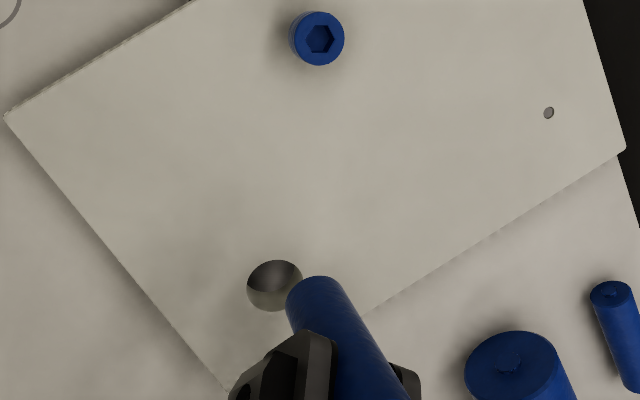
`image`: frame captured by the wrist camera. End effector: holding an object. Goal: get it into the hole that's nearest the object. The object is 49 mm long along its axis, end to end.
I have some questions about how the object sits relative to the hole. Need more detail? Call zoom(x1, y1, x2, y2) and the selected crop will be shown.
zoom(170, 90, 480, 400)
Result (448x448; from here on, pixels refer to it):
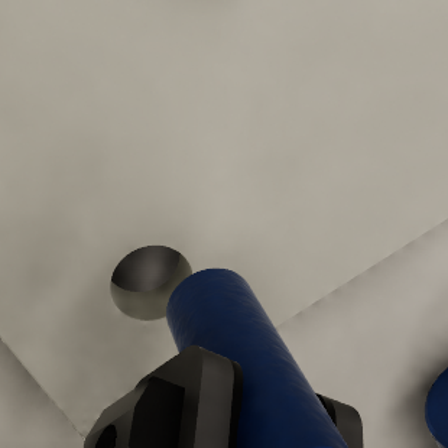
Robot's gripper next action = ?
Shift the object 8 mm left and 5 mm to the far side. Then guide it straight in.
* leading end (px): [209, 307]
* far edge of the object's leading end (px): [224, 341]
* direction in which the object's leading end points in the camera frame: [-0.26, -0.34, 0.91]
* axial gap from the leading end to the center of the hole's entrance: 24 mm
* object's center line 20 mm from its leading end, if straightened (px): [240, 370]
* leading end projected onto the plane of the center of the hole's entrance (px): [181, 248]
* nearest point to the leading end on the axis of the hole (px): [176, 346]
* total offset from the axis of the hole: 9 mm
